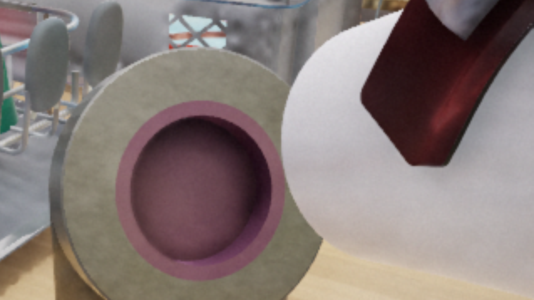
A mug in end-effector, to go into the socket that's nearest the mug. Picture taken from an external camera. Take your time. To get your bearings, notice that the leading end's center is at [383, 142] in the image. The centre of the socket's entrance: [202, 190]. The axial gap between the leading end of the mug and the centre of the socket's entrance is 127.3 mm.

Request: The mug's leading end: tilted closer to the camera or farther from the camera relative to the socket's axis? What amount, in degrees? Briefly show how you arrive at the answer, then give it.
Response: Leading end at [383, 142]
30 mm back along its center line: [471, 136]
If it were straight, that would be at [462, 139]
The difference has a component of 9.5 px farther from the camera
At about 3.77 px/mm, that's 9.5 / 3.77 = 2.5 mm
Its rear end leans asin(2.5 / 30) = 5° that way, so its leading end points closer to the camera
So: 5° closer
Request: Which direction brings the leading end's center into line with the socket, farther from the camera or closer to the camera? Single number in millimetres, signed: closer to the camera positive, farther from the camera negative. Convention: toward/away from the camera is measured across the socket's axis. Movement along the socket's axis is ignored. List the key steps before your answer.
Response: Leading end at [383, 142], socket at [202, 190]
Gap along the axis ≈ 127.3 mm
Pushed straight in, it lands at [209, 151]
Its miss has a component of 5.6 px farther from the camera
Scale that way ≈ 2.15 px/mm
Offset = 5.6 / 2.15 = 2.6 mm
So: +2.6
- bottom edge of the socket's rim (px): [200, 266]
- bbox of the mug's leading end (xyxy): [279, 24, 477, 261]
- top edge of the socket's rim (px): [204, 115]
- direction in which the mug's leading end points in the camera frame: [-0.31, 0.02, 0.95]
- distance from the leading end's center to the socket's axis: 17.5 mm
